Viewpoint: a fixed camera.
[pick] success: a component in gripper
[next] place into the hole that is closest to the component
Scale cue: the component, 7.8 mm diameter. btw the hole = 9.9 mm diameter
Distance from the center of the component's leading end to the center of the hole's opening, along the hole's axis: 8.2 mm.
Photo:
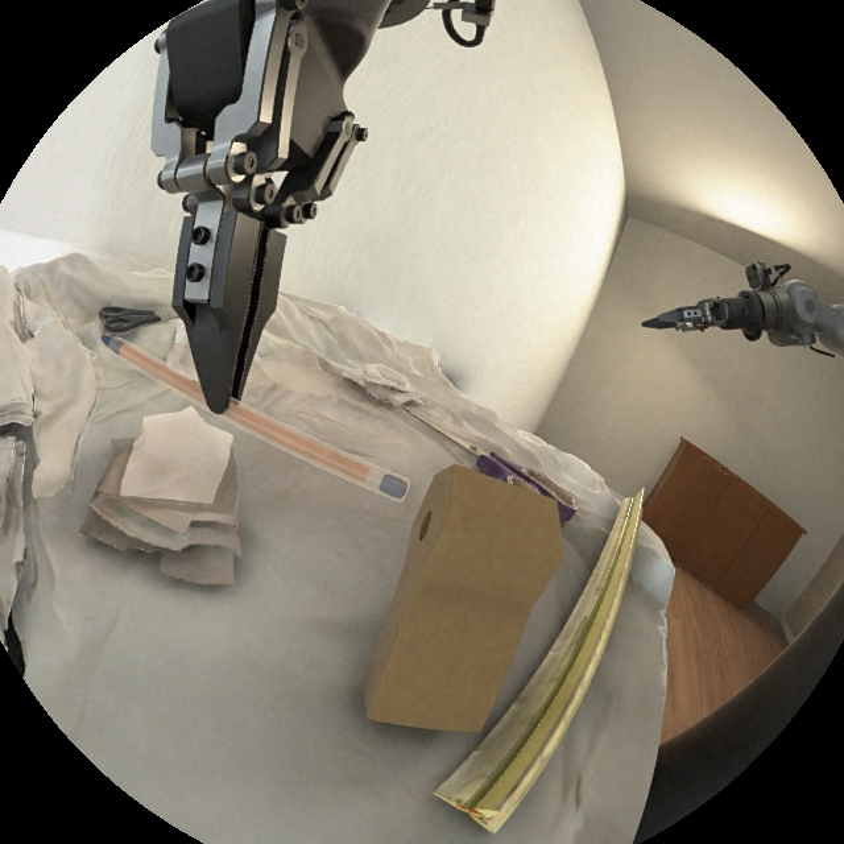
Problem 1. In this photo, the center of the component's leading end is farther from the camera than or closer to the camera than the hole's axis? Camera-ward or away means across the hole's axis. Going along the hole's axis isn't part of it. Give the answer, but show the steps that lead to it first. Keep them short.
Leading end at x=406, y=491, hole at x=425, y=525
Gap along the axis ≈ 8.2 mm
Pushed straight in, it lands at x=430, y=500
Its miss has a component of 3.3 px farther from the camera
Scale that way ≈ 0.69 px/mm
Offset = 3.3 / 0.69 = 4.8 mm
So: Farther

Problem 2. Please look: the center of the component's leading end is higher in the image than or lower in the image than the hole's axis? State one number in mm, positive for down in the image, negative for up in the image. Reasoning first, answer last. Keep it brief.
Leading end at x=406, y=491, hole at x=425, y=525
Gap along the axis ≈ 8.2 mm
Pushed straight in, it lands at x=430, y=500
Its miss has a component of 25.8 px up in the image
Scale that way ≈ 3.22 px/mm
Offset = 25.8 / 3.22 = 8.0 mm
So: -8.0

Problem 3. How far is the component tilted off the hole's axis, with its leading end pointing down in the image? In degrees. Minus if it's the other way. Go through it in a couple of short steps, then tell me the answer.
Leading end at x=406, y=491
50 mm back along its center line: x=263, y=426
If it were straight, that would be at x=260, y=433
The difference has a component of 7.7 px up in the image
At about 3.12 px/mm, that's 7.7 / 3.12 = 2.5 mm
Its back end leans asin(2.5 / 50) = 3° that way, so its leading end points down in the image
So: 3
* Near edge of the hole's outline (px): x=428, y=527
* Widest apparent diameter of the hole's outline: 33 px
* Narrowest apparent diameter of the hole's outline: 7 px
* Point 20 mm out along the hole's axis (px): x=361, y=503
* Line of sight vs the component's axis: 82°
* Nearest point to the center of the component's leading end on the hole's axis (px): x=399, y=516
